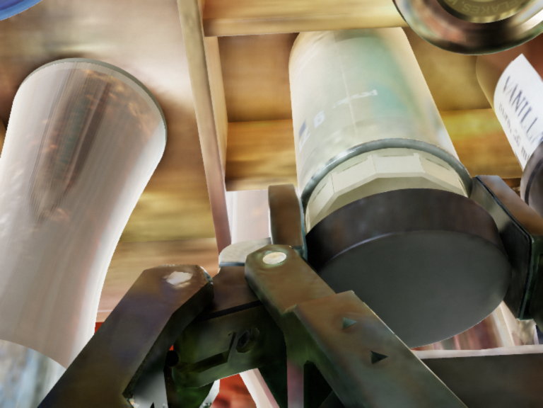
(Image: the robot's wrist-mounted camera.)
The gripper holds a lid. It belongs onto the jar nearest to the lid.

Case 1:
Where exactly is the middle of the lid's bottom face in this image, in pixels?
x=394, y=258
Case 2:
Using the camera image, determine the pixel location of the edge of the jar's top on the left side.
x=309, y=256
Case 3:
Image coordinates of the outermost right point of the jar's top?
x=476, y=219
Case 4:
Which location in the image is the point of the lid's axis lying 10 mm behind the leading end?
x=403, y=291
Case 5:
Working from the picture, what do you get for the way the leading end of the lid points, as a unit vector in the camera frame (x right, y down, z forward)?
[-0.06, -0.74, 0.67]
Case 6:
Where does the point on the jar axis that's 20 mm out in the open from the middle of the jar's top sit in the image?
x=405, y=295
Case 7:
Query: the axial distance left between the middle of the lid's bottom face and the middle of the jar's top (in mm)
9.9 mm
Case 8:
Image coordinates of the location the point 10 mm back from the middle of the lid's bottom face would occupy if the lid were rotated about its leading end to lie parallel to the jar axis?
x=401, y=288
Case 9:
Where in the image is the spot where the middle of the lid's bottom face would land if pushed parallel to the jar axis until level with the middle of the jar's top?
x=388, y=231
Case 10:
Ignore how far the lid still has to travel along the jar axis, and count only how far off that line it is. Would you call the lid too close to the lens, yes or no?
Yes
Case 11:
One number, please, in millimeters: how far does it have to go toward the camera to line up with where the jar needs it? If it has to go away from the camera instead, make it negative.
-2.6 mm
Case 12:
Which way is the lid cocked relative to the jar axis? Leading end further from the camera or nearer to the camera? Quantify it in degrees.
nearer, 8°
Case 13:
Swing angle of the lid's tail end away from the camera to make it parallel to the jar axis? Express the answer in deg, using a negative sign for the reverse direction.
-8
